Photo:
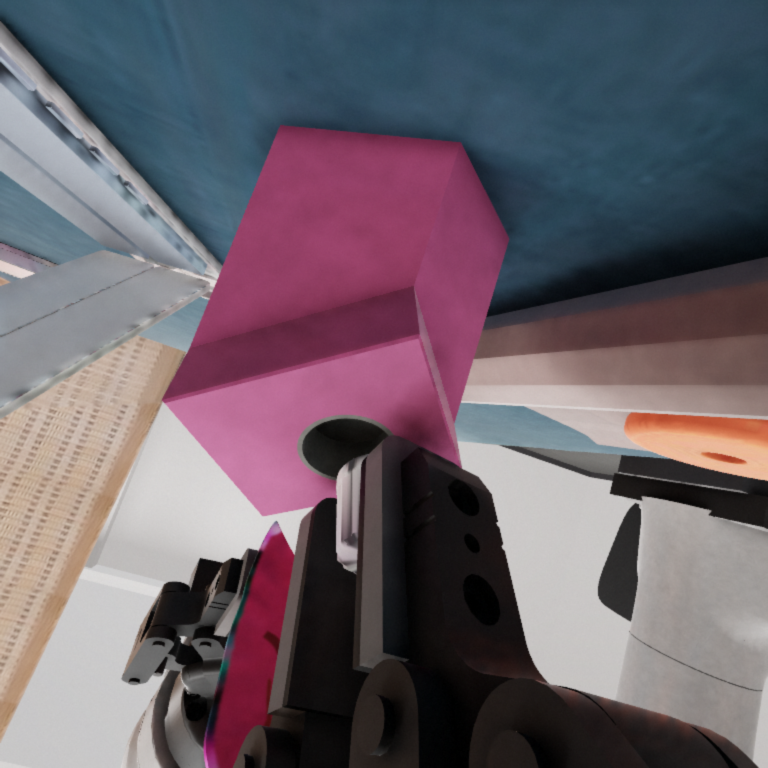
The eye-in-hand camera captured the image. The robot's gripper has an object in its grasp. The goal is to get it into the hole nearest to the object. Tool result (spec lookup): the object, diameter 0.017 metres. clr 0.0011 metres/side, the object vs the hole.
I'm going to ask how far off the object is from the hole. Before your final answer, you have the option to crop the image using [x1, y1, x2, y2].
[220, 310, 470, 560]
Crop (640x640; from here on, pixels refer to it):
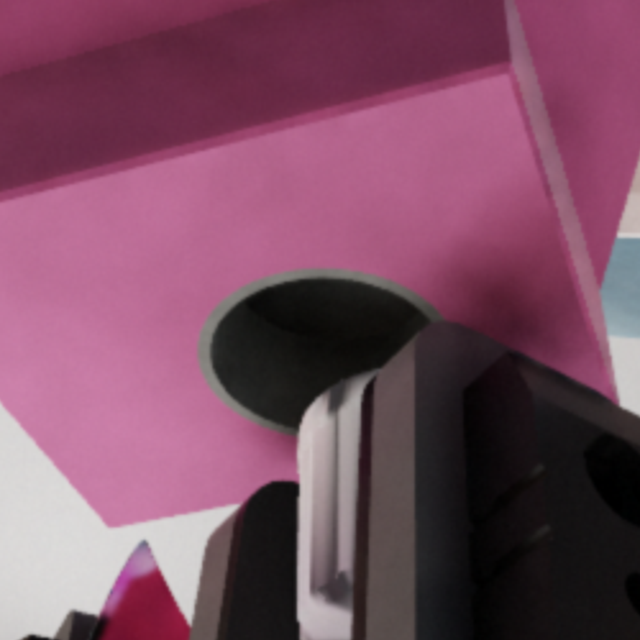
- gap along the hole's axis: 3.4 mm
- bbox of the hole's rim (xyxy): [211, 277, 445, 432]
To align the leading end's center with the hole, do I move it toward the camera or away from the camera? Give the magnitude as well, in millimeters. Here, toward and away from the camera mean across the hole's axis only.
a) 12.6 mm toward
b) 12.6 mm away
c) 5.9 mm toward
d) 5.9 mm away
c
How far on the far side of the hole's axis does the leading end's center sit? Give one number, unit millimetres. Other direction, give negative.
+5.9
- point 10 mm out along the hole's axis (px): (321, 461)
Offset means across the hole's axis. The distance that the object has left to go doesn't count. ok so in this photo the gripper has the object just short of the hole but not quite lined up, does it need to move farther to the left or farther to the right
farther to the left
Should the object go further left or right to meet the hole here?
left
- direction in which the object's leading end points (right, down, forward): [-0.03, -0.59, 0.81]
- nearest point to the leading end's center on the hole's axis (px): (326, 392)
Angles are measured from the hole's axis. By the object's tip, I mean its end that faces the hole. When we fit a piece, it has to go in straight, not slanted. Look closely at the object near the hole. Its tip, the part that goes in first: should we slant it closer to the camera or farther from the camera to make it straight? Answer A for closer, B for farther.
A
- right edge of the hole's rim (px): (445, 363)
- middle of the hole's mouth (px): (328, 360)
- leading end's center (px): (401, 439)
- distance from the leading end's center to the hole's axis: 8.6 mm
